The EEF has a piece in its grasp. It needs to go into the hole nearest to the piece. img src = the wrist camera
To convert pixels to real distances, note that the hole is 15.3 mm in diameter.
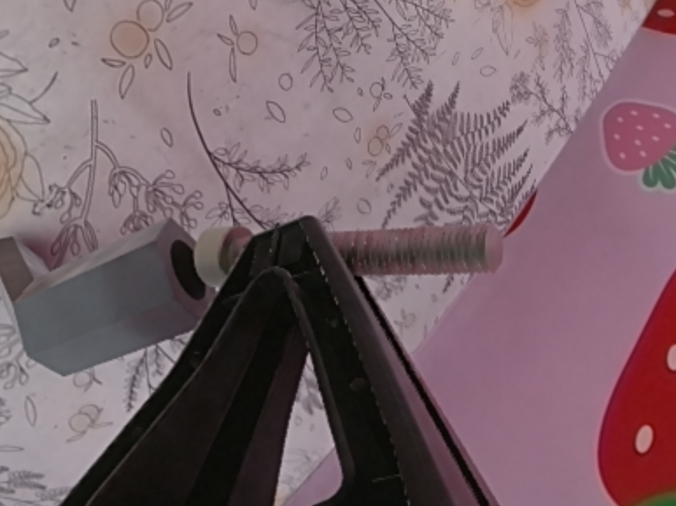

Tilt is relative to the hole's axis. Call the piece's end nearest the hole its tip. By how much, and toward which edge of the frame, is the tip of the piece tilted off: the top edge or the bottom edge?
15° toward the top edge
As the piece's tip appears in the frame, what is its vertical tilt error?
Tip tilted up
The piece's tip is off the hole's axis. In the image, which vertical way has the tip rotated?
Up
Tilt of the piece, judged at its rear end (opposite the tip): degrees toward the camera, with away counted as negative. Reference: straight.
25°
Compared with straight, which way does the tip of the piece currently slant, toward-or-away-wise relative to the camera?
Away from the camera
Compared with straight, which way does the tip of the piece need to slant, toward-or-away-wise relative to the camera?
Toward the camera
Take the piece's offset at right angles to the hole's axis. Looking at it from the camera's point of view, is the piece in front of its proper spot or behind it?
front
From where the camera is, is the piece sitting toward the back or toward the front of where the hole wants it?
front
